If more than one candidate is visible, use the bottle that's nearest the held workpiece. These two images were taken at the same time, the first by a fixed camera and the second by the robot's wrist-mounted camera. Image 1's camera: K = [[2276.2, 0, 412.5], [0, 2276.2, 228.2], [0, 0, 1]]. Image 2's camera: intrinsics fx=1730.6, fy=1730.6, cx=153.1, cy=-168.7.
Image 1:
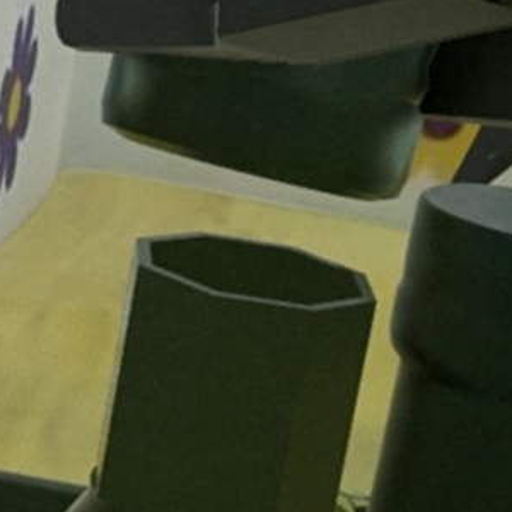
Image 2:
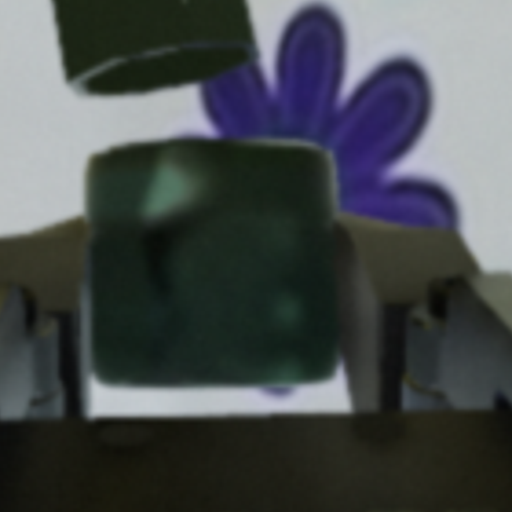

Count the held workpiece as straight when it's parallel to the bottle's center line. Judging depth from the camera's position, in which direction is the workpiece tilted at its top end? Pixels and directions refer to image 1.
Away from the camera's position
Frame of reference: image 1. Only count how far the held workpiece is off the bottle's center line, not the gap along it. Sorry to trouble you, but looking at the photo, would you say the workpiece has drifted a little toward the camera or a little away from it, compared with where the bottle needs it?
toward
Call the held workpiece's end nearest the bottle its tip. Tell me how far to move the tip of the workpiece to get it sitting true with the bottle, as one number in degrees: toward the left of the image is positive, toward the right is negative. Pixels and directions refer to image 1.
-3.8°
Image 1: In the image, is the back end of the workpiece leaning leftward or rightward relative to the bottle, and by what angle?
Rightward, 3.8°
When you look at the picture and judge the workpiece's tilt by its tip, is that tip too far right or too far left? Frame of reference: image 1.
The tip is too far left.
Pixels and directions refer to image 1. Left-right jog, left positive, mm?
-2.5 mm
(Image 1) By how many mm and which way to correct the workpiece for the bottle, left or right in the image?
2.5 mm right
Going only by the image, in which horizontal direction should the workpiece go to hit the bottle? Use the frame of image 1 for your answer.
Rightward
